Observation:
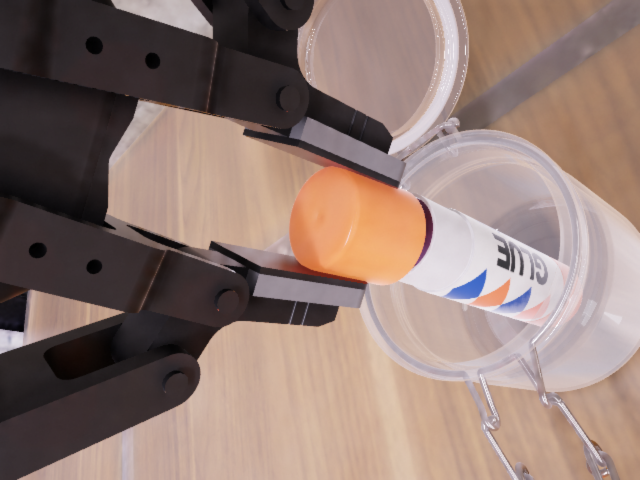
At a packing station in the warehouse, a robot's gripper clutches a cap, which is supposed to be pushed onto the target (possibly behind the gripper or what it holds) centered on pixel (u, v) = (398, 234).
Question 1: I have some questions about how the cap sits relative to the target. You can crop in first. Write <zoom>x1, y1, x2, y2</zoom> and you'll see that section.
<zoom>250, 130, 460, 340</zoom>
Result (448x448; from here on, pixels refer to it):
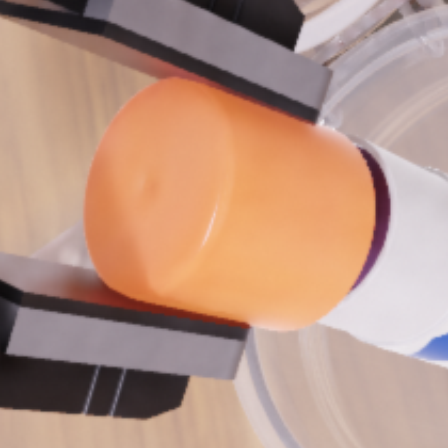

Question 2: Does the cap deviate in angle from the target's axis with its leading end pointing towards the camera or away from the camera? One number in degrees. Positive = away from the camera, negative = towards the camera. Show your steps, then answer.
Leading end at x=293, y=227
20 mm back along its center line: x=178, y=194
If it were straight, that would be at x=187, y=186
The difference has a component of 6.2 px away from the camera
At about 5.67 px/mm, that's 6.2 / 5.67 = 1.1 mm
Its rear end leans asin(1.1 / 20) = 3° that way, so its leading end points towards the camera
So: -3

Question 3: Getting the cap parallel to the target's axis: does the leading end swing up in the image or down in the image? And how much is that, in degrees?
down, 4°

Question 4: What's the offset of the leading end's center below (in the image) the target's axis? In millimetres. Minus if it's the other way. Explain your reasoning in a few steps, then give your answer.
Leading end at x=293, y=227, target at x=315, y=223
Gap along the axis ≈ 3.9 mm
Pushed straight on, it lands at x=312, y=234
Its miss has a component of 11.9 px down in the image
Scale that way ≈ 7.61 px/mm
Offset = 11.9 / 7.61 = 1.6 mm
So: 1.6

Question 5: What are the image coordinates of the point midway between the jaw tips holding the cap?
x=198, y=198

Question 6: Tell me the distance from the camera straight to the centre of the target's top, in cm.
15.8 cm

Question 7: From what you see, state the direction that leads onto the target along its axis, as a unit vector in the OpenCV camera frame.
[0.71, 0.24, 0.66]

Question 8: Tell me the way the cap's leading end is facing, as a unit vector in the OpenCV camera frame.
[0.76, 0.19, 0.62]

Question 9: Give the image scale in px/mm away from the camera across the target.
5.8
